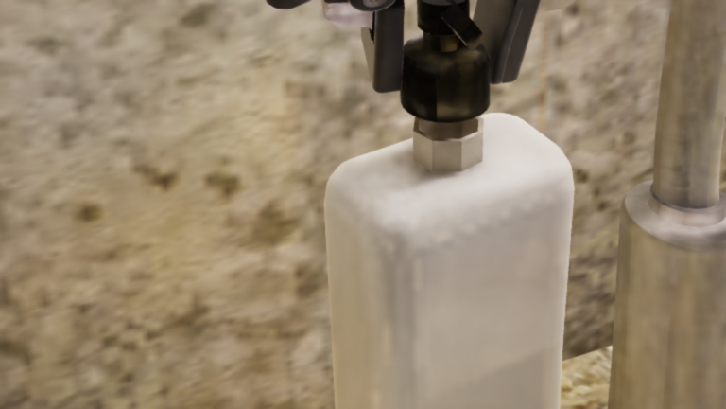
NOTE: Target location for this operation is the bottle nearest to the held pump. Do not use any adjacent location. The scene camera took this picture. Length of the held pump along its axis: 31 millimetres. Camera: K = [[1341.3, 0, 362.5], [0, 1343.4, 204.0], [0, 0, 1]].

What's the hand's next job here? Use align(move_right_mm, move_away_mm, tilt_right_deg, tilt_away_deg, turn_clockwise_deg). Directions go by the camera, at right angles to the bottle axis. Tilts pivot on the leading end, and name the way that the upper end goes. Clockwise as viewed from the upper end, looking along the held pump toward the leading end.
align(1.0, -1.6, 1, -2, 0)
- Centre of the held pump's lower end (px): (445, 102)
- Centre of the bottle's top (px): (448, 124)
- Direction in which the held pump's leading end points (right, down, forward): [0.04, 0.87, 0.48]
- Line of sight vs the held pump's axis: 65.4 deg
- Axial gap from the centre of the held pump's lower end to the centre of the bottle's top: 5.8 mm
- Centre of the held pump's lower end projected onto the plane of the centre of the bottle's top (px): (445, 122)
